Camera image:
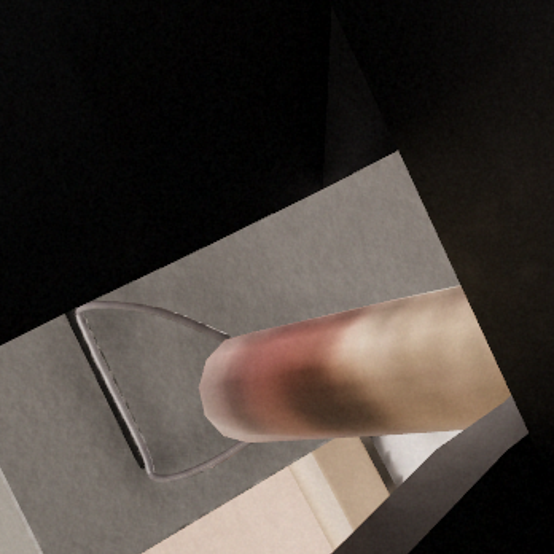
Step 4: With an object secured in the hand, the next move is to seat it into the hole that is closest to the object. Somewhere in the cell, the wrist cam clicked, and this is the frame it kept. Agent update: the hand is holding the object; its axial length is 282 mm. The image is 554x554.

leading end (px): (113, 395)
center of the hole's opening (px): (105, 377)
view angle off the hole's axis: 16°
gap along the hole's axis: 2.7 mm
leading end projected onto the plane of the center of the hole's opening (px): (109, 397)

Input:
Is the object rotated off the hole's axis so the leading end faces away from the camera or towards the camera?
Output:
towards

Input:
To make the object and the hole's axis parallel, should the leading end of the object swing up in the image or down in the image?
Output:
down

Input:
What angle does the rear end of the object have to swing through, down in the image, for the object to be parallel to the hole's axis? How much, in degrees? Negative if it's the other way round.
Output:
-6
